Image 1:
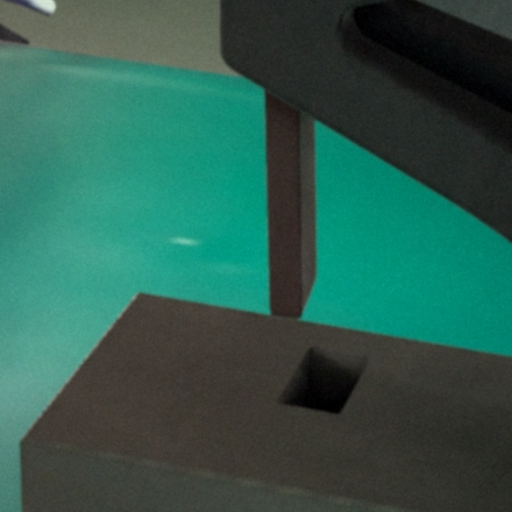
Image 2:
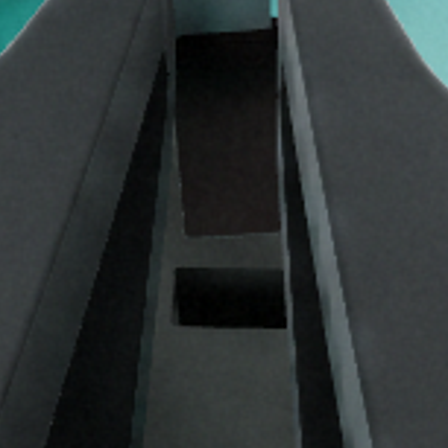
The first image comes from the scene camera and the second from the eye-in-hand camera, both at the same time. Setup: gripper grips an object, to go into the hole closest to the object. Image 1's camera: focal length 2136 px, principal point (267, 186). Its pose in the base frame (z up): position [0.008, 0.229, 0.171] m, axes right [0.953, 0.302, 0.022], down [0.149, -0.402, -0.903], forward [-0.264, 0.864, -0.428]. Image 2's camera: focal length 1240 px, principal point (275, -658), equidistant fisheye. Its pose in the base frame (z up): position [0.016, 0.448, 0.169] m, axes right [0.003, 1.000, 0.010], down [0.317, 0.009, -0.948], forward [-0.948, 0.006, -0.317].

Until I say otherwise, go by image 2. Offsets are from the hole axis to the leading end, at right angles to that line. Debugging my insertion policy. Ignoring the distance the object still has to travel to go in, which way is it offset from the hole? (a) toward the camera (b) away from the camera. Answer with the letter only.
b
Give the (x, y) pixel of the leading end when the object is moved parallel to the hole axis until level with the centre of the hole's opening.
(235, 267)
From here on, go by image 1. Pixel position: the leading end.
(293, 303)
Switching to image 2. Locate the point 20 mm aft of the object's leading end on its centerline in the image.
(230, 117)
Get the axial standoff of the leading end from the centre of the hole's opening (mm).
10.0 mm
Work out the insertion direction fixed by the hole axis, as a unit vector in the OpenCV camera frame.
[-0.01, 0.95, 0.32]
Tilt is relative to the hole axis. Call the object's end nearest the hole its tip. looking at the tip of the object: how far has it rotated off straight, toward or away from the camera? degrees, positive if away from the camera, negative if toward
-3°
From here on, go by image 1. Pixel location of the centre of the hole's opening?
(324, 379)
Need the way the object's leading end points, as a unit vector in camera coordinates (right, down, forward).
[0.02, 0.91, 0.42]
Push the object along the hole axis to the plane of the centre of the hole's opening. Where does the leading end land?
(291, 375)
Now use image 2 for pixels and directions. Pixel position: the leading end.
(234, 225)
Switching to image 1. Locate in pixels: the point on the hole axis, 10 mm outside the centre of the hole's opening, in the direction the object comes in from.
(327, 307)
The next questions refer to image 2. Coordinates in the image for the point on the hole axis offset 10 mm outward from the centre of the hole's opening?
(238, 257)
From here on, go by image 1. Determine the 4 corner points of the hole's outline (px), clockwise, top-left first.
(310, 346), (371, 357), (339, 414), (275, 402)
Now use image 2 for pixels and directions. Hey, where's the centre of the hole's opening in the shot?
(239, 298)
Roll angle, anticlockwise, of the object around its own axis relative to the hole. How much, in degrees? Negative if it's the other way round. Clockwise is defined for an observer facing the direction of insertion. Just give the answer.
6
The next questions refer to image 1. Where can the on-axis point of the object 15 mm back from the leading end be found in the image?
(291, 189)
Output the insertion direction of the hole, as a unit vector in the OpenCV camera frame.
[-0.02, 0.90, 0.43]
